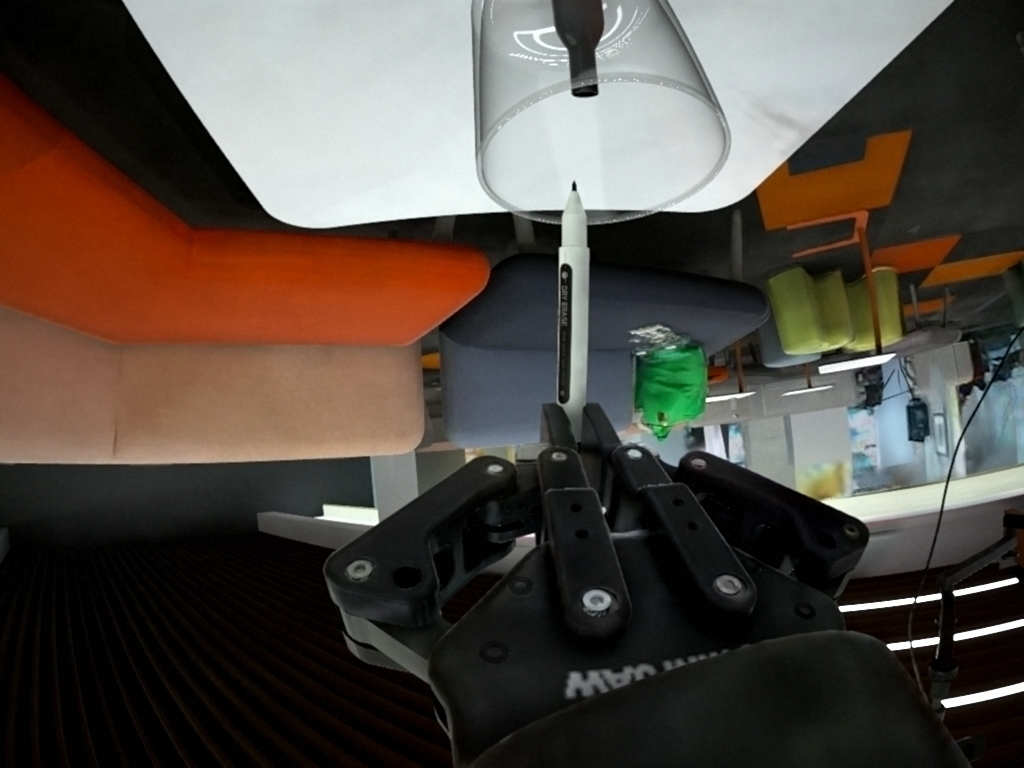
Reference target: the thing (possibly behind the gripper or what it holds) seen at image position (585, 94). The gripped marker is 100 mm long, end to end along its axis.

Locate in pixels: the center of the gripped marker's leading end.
[574, 179]
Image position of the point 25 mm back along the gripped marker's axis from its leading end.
[574, 245]
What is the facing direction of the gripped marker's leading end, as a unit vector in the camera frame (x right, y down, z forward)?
[0.01, -0.99, -0.15]
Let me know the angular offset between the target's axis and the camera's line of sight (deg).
75 degrees
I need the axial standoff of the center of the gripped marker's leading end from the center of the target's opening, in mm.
33.8 mm
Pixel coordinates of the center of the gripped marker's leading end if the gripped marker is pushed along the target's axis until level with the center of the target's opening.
[567, 91]
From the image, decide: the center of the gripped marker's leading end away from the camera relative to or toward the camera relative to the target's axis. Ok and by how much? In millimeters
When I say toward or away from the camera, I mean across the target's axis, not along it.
toward, 6.2 mm
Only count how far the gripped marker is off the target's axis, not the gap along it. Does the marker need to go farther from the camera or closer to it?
Farther from the camera, by 6.2 mm.
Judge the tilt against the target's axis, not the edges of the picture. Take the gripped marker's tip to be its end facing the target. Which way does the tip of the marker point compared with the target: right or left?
Right
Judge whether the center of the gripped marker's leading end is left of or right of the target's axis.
left
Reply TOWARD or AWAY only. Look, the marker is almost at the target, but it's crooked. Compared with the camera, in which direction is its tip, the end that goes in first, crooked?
AWAY
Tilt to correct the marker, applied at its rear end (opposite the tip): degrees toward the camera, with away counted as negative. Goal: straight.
-12°
